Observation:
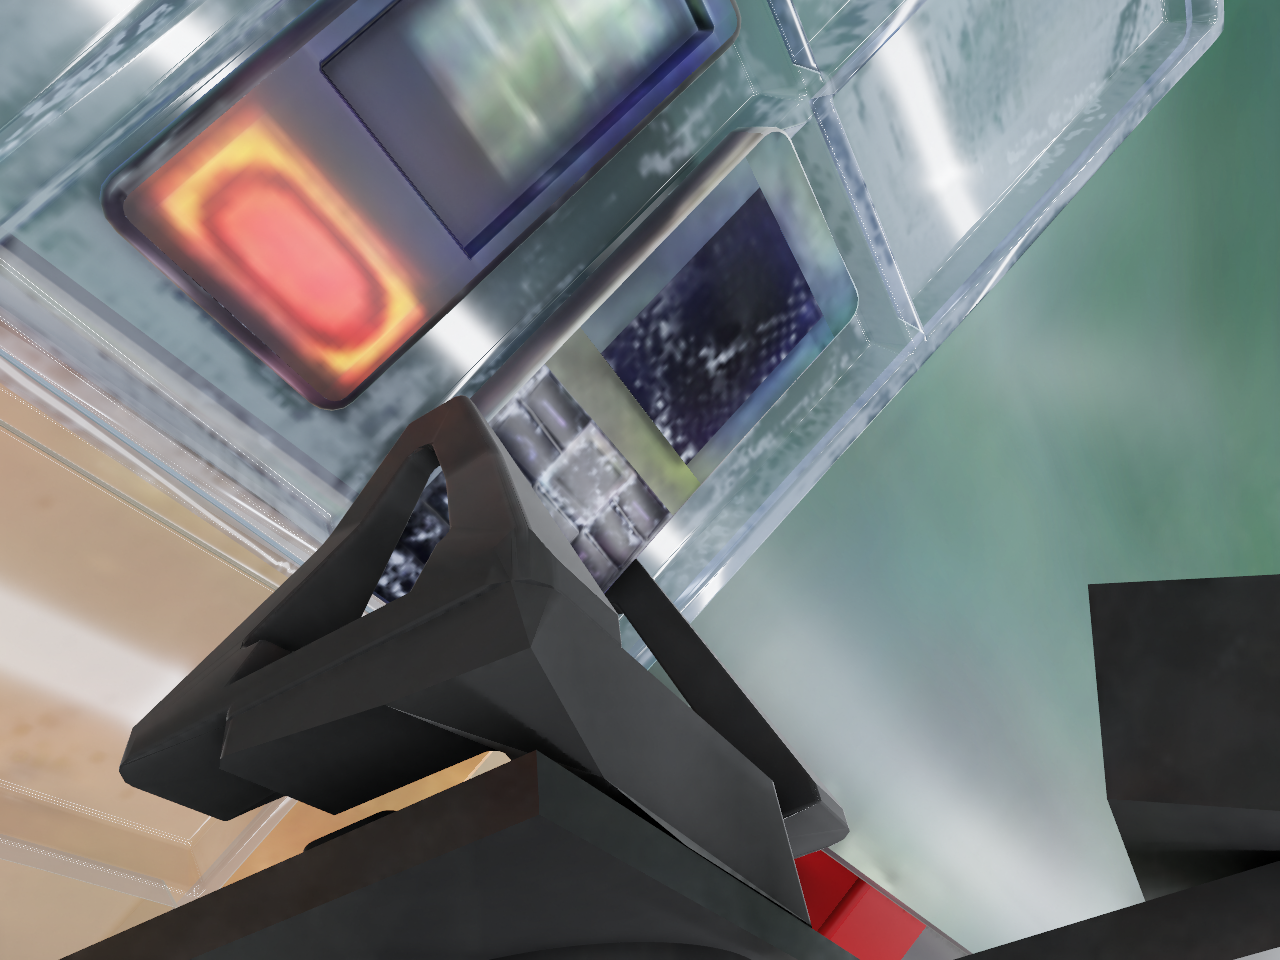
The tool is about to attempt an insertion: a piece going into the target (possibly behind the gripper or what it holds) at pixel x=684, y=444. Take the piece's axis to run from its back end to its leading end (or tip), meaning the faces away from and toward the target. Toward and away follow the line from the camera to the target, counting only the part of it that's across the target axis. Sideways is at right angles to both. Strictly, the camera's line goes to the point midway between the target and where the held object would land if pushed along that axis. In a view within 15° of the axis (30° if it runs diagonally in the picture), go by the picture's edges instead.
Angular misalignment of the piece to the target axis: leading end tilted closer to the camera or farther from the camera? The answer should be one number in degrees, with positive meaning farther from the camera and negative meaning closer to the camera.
-1.6
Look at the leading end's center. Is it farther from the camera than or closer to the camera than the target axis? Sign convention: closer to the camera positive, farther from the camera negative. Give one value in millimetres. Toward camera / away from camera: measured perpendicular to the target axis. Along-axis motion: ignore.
+35
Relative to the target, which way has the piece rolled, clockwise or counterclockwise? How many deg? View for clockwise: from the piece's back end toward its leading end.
0.6° counterclockwise
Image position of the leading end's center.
[609, 401]
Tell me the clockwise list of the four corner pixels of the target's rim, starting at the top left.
[816, 113], [915, 351], [570, 731], [357, 576]
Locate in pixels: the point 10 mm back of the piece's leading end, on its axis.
[633, 414]
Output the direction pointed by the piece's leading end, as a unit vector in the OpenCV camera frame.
[-0.56, -0.36, 0.75]
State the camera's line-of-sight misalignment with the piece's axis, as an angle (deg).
36.7
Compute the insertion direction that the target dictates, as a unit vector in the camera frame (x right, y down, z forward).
[-0.54, -0.35, 0.77]
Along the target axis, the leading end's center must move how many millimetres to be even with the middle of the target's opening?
9 mm
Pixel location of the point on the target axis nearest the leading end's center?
[705, 455]
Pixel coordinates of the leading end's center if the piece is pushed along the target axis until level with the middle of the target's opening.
[589, 390]
